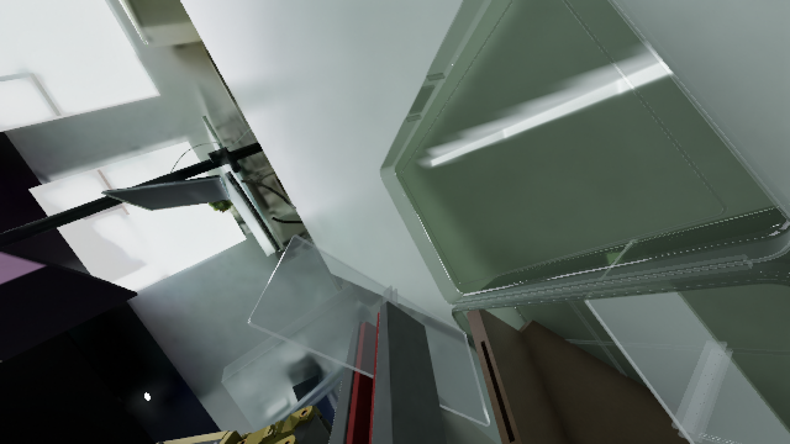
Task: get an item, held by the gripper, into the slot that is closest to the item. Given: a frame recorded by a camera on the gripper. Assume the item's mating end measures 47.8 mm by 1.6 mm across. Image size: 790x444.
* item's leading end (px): (475, 372)
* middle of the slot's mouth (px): (495, 384)
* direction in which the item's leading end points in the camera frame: [0.77, 0.53, 0.34]
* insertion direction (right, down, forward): [0.78, 0.53, 0.33]
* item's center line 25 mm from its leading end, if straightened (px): (439, 355)
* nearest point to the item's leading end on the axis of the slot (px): (479, 376)
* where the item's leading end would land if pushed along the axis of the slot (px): (490, 380)

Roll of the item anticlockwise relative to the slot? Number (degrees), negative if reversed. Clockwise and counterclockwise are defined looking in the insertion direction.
1

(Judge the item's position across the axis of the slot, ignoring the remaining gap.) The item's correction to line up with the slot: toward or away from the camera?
Toward

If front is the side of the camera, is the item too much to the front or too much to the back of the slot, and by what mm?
Too much to the back, 3.3 mm.
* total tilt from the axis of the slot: 1 degree
